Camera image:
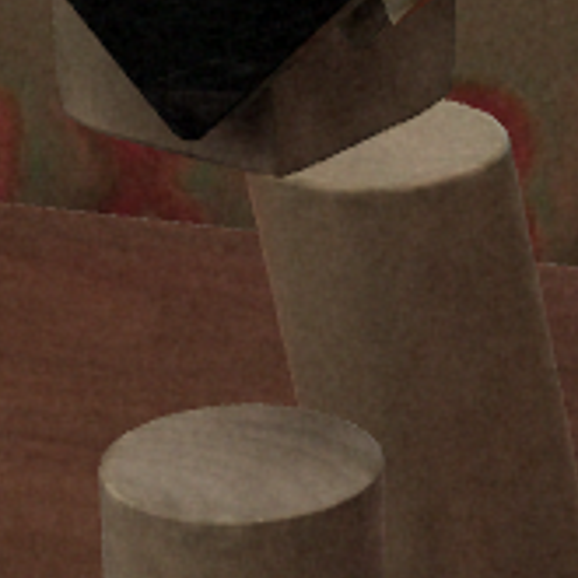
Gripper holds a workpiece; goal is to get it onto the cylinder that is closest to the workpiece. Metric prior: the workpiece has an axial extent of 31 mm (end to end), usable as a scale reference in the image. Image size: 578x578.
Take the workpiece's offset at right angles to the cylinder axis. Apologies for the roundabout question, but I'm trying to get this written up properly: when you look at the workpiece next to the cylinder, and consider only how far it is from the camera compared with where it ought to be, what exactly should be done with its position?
Move it closer to the camera
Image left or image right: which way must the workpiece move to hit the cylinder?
Image left
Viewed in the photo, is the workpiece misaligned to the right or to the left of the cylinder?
Right
